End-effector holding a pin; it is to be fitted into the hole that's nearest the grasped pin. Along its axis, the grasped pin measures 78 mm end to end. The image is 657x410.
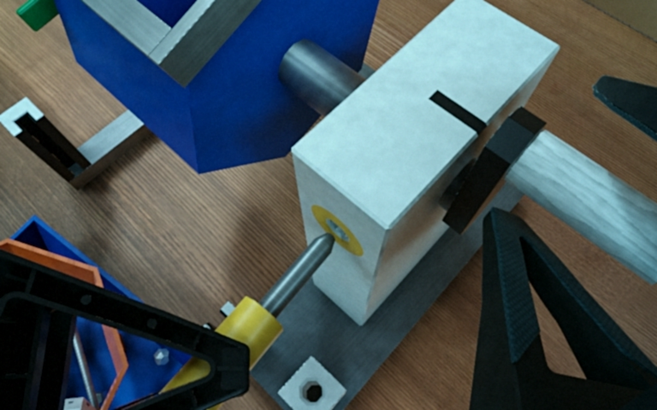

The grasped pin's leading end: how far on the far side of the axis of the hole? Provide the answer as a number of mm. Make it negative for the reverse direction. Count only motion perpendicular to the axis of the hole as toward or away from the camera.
0.2
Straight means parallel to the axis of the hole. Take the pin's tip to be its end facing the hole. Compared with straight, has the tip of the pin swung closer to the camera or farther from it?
farther
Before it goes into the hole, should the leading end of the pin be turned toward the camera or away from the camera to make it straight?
toward
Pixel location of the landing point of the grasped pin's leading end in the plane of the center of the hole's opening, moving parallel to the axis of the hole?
[336, 230]
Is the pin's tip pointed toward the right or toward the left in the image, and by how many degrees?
Toward the left, 2.9°
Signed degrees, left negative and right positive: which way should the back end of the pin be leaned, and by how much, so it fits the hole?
-2.9°
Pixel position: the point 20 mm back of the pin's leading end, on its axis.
[296, 276]
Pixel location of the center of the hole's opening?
[336, 230]
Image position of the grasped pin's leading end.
[331, 235]
